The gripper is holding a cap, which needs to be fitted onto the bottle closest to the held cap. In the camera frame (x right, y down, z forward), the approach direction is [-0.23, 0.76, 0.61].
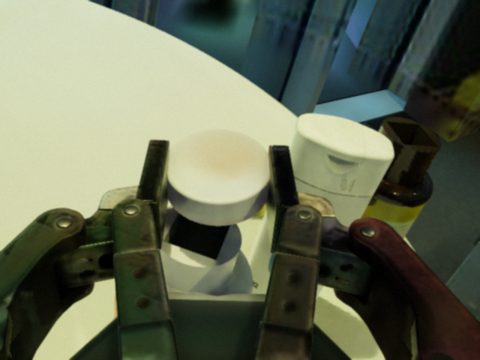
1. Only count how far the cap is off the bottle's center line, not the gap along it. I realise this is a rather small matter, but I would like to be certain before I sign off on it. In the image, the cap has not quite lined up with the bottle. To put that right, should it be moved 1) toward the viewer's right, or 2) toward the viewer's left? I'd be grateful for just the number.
2

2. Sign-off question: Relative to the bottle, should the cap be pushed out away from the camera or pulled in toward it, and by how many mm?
In toward the camera, 10 mm

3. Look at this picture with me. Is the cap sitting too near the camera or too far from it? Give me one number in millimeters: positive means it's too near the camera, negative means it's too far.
-10 mm

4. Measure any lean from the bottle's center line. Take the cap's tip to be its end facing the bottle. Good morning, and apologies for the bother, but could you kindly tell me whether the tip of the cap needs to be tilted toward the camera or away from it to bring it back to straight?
Toward

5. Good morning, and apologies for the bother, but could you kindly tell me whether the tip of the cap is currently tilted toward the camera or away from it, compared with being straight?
Away

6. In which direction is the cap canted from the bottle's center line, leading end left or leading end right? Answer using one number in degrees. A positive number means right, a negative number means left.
9.7

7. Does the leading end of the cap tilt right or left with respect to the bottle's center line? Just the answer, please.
right
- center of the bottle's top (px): (198, 232)
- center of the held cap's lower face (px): (218, 186)
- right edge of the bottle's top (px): (241, 243)
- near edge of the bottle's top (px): (189, 265)
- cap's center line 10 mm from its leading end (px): (218, 167)
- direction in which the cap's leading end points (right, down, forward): [-0.04, 0.70, 0.71]

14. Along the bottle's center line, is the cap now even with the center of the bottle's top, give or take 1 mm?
no
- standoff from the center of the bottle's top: 17 mm
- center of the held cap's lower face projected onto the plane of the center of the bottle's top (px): (209, 217)
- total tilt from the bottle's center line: 12.7 degrees
